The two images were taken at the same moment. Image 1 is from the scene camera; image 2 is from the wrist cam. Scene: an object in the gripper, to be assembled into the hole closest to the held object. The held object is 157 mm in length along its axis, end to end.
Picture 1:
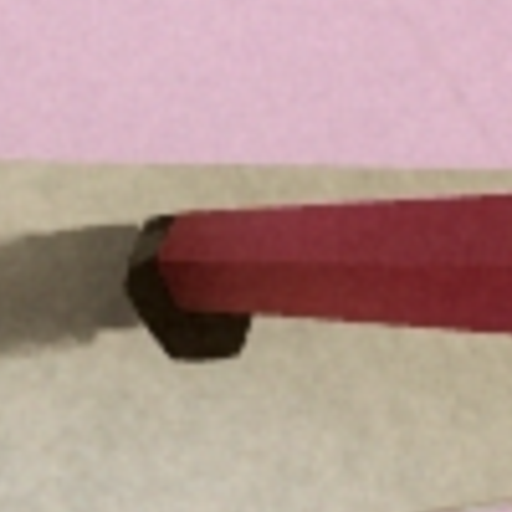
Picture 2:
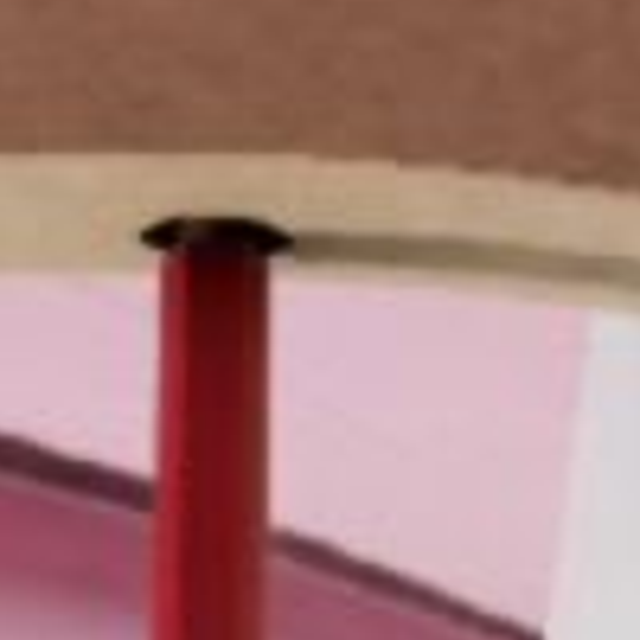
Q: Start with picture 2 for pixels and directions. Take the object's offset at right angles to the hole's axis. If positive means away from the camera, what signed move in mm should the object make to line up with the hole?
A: -1.6 mm
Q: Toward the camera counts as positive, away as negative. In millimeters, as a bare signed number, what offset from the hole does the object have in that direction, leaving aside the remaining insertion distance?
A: -1.6
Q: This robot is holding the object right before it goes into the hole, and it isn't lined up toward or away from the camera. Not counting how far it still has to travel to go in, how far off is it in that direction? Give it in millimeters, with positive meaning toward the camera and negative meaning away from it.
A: -1.6 mm
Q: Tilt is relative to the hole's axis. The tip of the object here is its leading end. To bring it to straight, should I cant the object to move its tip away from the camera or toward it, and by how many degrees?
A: Tip toward the camera, 18°
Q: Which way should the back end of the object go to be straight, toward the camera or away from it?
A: Away from the camera, by 18°.
